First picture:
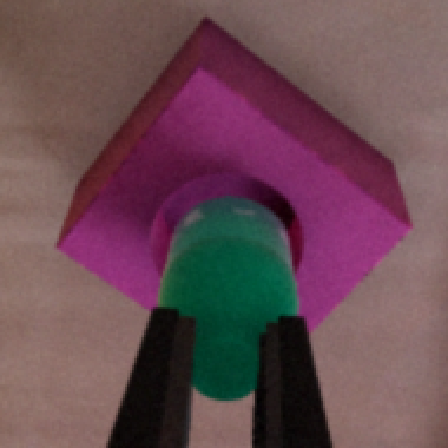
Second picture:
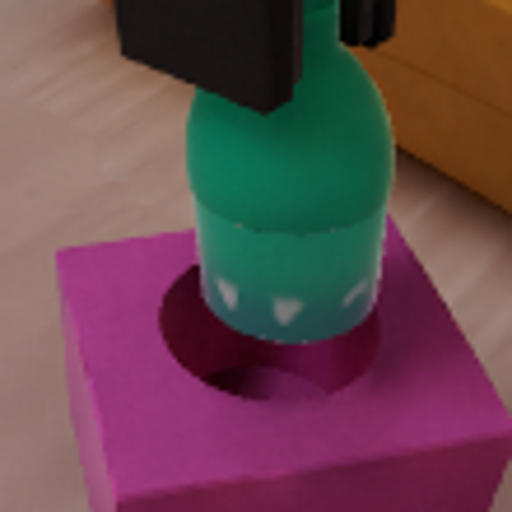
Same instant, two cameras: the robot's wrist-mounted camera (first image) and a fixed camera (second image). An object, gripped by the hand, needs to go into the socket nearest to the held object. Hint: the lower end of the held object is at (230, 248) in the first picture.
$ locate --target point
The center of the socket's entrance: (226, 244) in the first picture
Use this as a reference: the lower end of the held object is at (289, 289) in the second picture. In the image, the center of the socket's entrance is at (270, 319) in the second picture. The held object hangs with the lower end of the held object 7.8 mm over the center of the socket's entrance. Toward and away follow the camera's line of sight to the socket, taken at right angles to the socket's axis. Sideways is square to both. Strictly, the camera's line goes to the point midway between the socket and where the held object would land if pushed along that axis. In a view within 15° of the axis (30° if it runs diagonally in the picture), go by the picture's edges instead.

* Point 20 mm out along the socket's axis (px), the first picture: (224, 291)
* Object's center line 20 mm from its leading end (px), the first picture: (228, 303)
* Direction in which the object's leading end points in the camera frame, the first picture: [0.04, -0.57, 0.82]
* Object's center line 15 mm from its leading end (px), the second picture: (290, 191)
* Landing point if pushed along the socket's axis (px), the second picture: (285, 332)
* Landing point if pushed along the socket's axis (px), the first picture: (231, 231)

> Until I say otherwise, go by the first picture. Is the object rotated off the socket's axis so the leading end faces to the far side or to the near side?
Near side

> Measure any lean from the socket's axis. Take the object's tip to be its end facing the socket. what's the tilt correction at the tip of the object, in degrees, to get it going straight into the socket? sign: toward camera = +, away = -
-4°

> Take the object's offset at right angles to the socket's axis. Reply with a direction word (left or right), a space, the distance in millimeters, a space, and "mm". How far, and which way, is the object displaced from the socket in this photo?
right 1 mm

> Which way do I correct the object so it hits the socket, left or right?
left

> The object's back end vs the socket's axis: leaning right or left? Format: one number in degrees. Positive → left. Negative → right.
0

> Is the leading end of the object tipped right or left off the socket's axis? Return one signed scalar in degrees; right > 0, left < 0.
0

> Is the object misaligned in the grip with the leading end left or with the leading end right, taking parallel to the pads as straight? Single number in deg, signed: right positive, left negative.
0

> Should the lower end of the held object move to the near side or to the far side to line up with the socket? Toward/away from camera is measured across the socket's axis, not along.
Far side

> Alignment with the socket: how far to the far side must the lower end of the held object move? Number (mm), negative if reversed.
3

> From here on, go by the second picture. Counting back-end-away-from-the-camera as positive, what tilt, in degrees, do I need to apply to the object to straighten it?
-2 degrees

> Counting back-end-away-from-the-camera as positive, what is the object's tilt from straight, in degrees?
2 degrees
